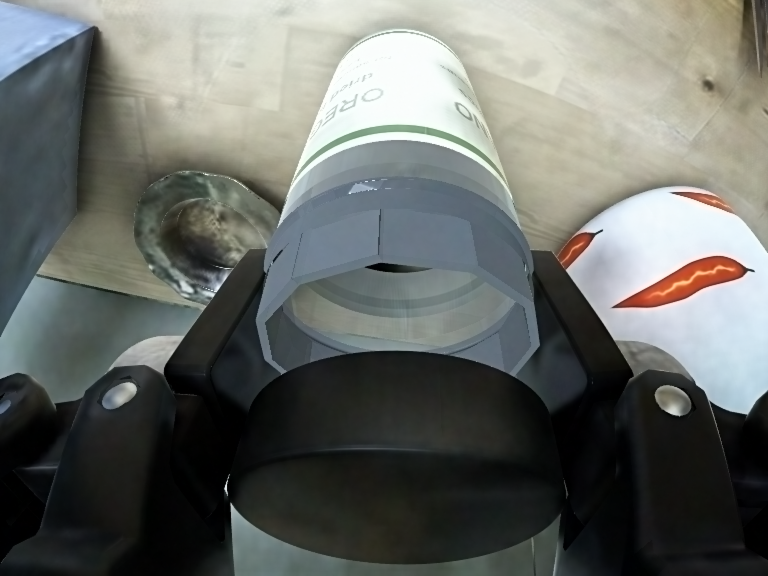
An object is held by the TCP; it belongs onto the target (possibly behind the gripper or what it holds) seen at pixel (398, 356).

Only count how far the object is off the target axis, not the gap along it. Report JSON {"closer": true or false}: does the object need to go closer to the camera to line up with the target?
{"closer": true}

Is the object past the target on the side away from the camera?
Yes

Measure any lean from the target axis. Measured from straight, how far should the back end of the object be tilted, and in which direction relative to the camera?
13°, away from the camera
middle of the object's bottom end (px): (399,452)
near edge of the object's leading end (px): (400,348)
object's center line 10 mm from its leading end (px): (397,507)
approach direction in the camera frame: [0.02, -0.77, 0.64]
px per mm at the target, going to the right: 6.4
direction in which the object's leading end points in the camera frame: [0.04, -0.61, 0.79]
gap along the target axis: 12 mm
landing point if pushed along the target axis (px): (399,387)
